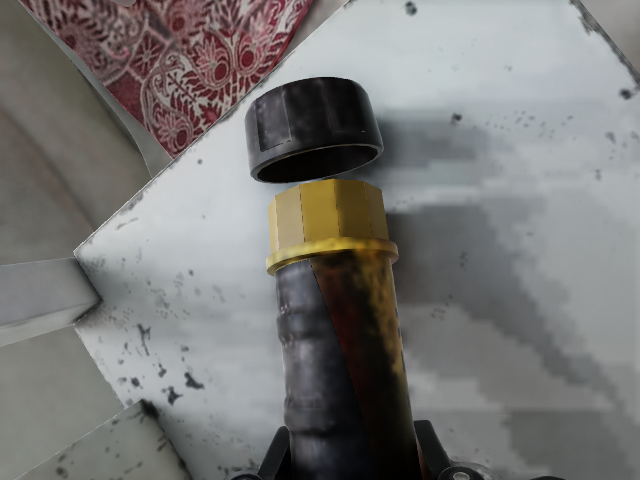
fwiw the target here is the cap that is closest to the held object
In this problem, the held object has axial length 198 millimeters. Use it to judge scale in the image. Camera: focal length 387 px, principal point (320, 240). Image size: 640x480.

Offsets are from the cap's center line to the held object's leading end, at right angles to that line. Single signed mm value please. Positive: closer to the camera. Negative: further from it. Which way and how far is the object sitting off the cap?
-5.6
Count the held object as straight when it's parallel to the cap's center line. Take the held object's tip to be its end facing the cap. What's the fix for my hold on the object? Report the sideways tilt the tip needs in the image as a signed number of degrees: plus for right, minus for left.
-5°
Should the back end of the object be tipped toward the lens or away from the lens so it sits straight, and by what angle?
Away from the lens, 14°
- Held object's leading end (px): (325, 203)
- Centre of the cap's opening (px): (317, 166)
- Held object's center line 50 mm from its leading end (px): (340, 330)
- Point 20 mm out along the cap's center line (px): (327, 216)
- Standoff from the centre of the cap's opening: 14.4 mm
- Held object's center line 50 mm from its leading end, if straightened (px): (350, 326)
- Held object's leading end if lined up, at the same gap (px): (324, 202)
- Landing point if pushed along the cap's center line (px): (318, 169)
